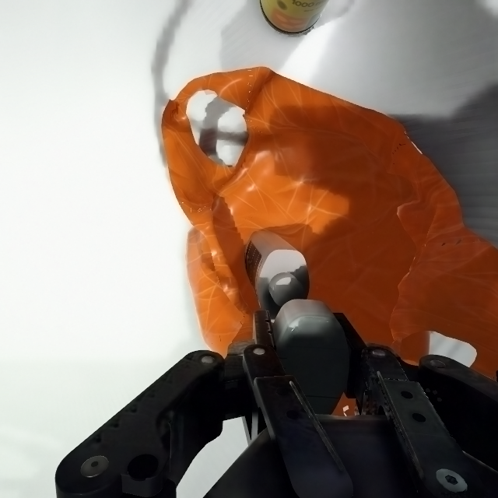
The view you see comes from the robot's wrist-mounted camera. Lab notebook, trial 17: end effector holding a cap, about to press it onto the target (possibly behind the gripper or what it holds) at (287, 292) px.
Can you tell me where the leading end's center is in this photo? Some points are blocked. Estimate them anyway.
(301,347)

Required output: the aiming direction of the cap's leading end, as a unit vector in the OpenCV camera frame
[-0.03, -0.20, 0.98]

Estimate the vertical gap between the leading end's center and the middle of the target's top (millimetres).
41.8 mm

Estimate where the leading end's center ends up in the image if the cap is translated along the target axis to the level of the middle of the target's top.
(283,314)

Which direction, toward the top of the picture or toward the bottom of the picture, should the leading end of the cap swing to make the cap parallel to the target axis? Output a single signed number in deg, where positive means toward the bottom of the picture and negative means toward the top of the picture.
2

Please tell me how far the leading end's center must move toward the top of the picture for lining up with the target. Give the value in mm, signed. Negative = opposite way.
12.5

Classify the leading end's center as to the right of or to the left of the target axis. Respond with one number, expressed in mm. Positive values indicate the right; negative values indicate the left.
-2.5

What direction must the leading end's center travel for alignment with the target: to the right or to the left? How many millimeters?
Right, 2.5 mm

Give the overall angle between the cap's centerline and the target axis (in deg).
5°
